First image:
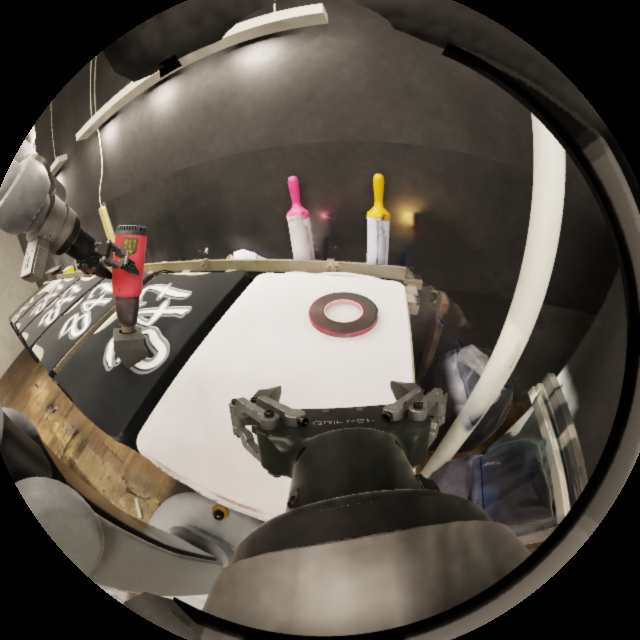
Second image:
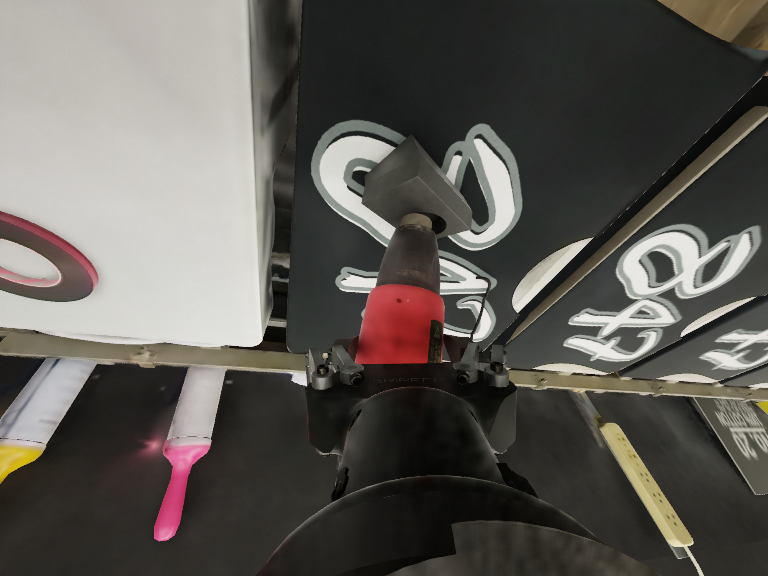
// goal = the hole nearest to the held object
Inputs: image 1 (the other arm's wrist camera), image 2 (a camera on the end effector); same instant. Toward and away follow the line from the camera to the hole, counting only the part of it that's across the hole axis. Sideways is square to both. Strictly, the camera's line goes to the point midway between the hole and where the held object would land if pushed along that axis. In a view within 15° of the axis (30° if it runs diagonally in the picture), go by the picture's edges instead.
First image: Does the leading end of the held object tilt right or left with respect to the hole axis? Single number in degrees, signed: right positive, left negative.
+1
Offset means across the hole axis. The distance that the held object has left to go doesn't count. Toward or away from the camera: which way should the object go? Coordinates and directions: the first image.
Away from the camera
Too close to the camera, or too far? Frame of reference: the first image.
Too close.
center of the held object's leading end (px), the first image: (128, 330)
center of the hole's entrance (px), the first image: (128, 331)
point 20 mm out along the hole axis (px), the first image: (127, 322)
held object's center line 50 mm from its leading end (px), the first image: (127, 308)
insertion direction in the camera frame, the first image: [-0.14, 0.97, 0.18]
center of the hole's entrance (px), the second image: (424, 224)
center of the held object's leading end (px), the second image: (416, 222)
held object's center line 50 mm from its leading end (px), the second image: (410, 266)
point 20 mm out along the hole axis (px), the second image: (422, 241)
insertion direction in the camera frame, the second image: [0.15, -0.94, 0.29]
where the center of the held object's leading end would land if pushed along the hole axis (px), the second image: (416, 218)
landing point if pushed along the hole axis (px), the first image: (128, 332)
